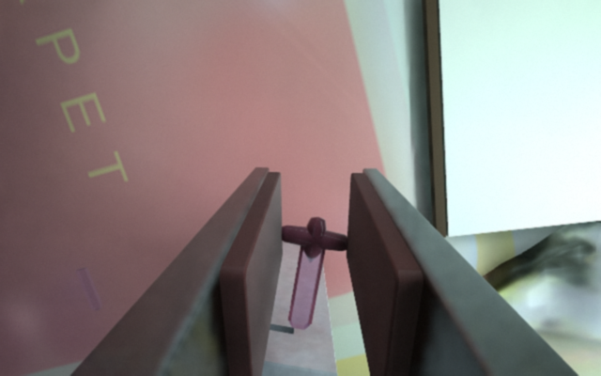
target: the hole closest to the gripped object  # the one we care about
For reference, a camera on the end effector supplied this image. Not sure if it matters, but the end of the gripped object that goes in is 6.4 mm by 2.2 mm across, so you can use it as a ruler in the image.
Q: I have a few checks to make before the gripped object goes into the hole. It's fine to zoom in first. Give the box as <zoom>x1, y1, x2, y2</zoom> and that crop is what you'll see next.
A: <zoom>200, 196, 380, 376</zoom>
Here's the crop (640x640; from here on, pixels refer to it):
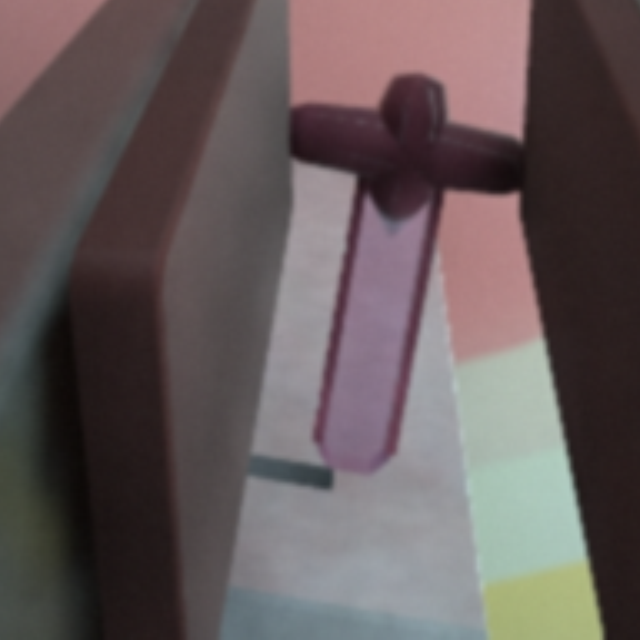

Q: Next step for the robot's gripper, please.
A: Shift the gripped object 0.45 cm left and 0.40 cm away from the camera. Then guide it straight in.

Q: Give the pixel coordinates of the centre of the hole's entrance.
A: (290, 471)

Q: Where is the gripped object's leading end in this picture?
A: (349, 464)

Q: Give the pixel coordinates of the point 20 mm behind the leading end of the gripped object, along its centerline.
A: (393, 219)

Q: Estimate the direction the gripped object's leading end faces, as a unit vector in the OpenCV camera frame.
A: [-0.16, 0.97, 0.16]

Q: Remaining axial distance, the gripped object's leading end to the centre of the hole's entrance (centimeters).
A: 0.45 cm

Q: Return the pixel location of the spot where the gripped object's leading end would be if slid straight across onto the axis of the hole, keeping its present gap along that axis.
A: (299, 422)

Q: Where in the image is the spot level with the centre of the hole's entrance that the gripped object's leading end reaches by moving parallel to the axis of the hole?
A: (340, 515)

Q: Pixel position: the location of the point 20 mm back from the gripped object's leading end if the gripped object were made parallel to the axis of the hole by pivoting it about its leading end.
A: (396, 220)

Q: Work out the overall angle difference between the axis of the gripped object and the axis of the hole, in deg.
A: 1
